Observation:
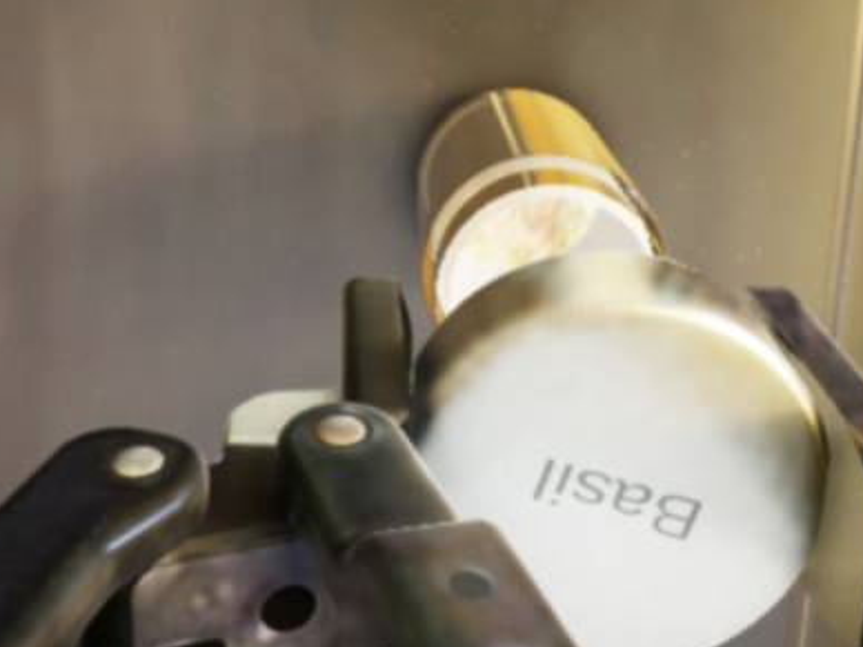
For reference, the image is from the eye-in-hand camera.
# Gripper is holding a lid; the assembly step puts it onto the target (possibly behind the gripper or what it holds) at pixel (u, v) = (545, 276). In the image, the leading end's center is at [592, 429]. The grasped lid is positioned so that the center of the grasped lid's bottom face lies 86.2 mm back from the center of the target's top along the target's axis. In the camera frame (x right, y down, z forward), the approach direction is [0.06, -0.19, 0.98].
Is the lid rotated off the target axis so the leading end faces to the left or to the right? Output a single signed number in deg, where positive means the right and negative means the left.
0
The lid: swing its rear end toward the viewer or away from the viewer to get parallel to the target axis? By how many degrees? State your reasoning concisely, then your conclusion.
If it were straight, the lid would be seen about 25° from end-on
It's seen about 32° from end-on
Its rear end leans 32 - 25 = 7° away from the viewer, so its leading end points toward the viewer
Answer: toward, 7°
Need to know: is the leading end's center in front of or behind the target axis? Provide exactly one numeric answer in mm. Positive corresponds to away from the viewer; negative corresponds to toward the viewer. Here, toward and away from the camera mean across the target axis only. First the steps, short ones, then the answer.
Leading end at [592, 429], target at [545, 276]
Gap along the axis ≈ 86.2 mm
Pushed straight on, it lands at [524, 226]
Its miss has a component of 54.5 px toward the viewer
Scale that way ≈ 5.44 px/mm
Offset = 54.5 / 5.44 = 10.0 mm
Answer: -10.0
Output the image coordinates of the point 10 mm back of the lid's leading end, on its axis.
[609, 478]
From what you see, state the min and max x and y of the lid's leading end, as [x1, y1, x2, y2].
[396, 248, 791, 596]
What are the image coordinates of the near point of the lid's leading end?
[534, 258]
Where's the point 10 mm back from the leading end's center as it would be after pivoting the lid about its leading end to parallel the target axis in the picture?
[606, 469]
